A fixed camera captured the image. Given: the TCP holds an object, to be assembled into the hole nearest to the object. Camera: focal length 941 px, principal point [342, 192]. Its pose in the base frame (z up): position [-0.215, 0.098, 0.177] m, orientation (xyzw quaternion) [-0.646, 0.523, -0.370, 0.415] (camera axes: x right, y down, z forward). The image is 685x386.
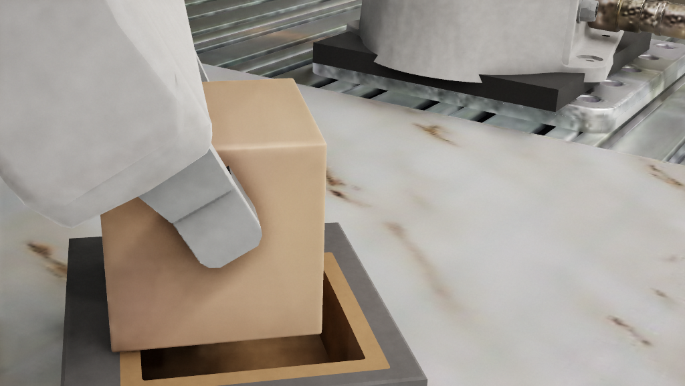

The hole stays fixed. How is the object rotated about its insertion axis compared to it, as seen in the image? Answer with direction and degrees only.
clockwise 2 degrees

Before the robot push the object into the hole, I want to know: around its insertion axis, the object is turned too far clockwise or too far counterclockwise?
Too far clockwise

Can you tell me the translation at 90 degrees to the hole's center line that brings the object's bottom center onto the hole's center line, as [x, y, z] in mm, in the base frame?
[-8.0, -11.9, 0.0]

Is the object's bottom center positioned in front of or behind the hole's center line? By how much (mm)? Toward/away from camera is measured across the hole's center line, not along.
Behind, 11 mm

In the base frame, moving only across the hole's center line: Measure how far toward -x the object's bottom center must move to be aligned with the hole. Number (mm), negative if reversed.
8

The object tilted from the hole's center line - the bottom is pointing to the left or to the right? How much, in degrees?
Right, 1 degree

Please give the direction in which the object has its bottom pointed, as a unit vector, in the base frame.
[0.03, -0.02, -1.00]

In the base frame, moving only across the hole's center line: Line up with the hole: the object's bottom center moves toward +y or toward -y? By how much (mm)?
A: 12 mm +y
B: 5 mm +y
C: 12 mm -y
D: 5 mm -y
C

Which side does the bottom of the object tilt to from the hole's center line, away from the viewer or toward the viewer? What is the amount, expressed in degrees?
Away, 1 degree

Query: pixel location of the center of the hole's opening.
[241, 313]

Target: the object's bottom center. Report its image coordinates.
[212, 291]

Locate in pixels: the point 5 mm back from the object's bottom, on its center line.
[211, 277]

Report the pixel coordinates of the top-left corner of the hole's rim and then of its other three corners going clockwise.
[133, 273], [319, 260], [366, 359], [142, 380]

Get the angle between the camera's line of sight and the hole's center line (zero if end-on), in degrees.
60 degrees

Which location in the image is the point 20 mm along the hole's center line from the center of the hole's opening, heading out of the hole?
[241, 254]

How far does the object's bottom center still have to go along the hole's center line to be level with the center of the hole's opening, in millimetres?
2 mm

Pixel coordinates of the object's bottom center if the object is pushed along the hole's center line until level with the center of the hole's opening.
[212, 296]
